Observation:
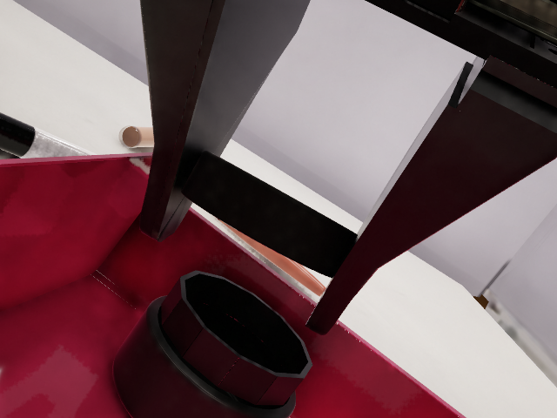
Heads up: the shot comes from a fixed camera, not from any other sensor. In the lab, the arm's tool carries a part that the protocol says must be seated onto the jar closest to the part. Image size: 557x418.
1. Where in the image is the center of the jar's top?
(247, 321)

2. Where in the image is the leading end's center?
(258, 235)

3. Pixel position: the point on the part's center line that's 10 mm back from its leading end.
(277, 203)

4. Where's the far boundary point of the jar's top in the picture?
(261, 298)

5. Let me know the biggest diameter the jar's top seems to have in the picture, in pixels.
158

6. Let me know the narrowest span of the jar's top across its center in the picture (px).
59

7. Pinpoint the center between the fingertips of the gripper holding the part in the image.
(251, 257)

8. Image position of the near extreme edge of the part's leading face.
(249, 238)

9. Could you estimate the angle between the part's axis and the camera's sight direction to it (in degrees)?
86

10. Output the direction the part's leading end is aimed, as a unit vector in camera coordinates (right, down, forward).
[-0.49, 0.87, 0.02]

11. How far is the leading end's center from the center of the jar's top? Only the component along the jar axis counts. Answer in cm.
1.8 cm

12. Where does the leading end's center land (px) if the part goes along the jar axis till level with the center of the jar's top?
(221, 288)

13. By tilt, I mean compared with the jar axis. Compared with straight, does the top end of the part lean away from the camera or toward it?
away

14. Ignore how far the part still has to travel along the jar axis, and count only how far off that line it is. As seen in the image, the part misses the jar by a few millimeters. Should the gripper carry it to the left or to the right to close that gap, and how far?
To the right, 11 mm

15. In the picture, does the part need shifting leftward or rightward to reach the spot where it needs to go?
It needs shifting rightward.

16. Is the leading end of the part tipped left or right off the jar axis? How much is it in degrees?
7 degrees right

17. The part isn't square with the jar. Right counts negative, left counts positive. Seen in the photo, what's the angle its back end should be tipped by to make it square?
-7°

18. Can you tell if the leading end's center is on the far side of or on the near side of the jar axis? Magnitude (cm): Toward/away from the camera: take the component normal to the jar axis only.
0.8 cm to the far side

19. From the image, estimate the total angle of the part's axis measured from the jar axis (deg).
13

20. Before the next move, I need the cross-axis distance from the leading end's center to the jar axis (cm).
1.4
